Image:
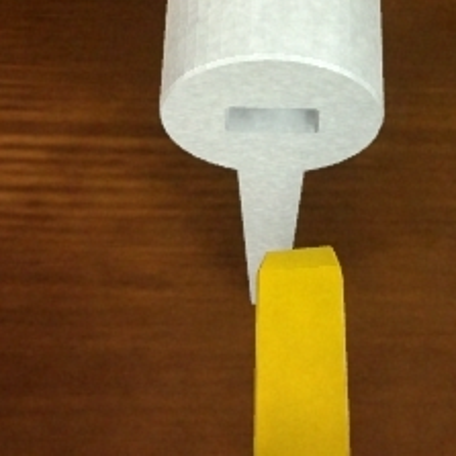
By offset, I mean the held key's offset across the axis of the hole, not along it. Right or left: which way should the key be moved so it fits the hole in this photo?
left

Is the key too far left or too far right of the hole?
right

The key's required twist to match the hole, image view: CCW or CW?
CW

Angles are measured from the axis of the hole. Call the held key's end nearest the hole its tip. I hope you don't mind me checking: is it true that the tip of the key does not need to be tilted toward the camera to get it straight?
No

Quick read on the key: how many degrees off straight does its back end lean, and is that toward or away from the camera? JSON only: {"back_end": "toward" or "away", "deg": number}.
{"back_end": "toward", "deg": 10}

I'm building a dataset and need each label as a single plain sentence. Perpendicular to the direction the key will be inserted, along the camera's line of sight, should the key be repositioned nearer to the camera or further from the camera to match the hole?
It should be repositioned further from the camera.
